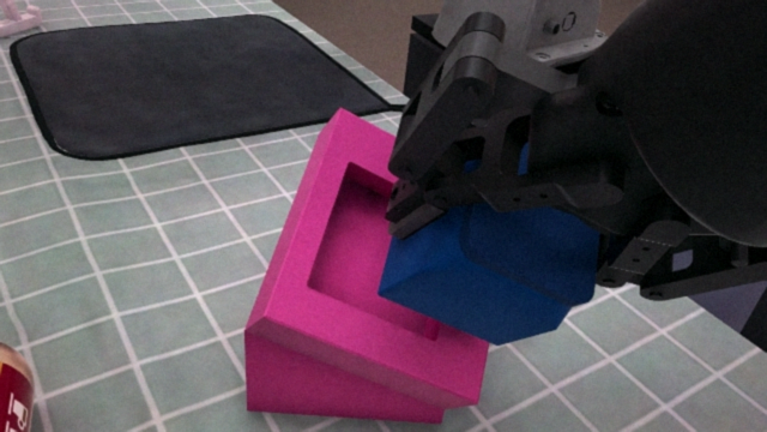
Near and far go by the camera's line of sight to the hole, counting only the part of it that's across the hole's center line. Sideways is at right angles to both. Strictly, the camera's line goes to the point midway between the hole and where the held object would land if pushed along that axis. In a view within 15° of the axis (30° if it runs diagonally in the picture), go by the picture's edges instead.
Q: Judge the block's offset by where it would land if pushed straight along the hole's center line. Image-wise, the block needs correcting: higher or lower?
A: Higher
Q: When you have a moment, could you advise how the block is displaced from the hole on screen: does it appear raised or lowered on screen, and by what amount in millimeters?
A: Lowered, 16.8 mm
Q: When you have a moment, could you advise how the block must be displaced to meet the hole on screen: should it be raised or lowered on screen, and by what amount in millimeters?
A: Raised, 16.8 mm
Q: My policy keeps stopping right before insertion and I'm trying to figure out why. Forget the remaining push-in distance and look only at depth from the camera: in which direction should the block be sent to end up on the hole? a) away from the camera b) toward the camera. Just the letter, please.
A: b
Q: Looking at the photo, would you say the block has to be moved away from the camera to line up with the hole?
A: No
